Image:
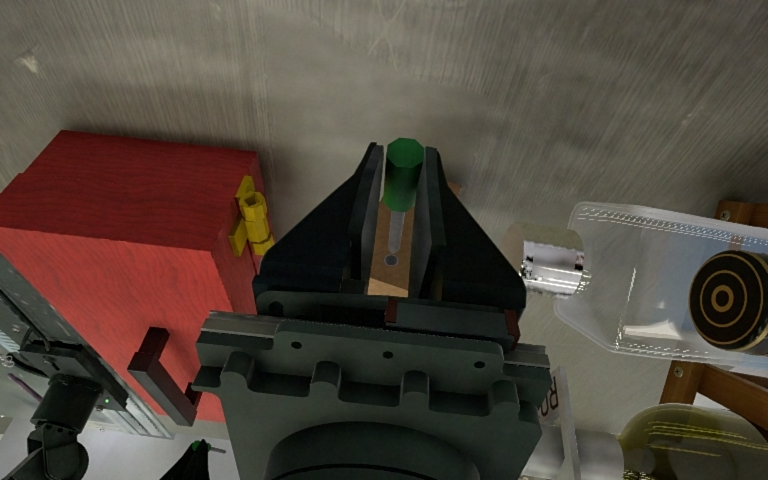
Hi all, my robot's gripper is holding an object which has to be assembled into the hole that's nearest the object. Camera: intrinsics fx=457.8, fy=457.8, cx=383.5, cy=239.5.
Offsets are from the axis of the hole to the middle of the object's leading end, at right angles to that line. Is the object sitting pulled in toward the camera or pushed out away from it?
Pulled in toward the camera, 6.6 mm.
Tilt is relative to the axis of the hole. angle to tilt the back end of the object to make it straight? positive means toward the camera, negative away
-10.2°
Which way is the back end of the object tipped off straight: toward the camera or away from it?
The back end is tipped toward the camera.
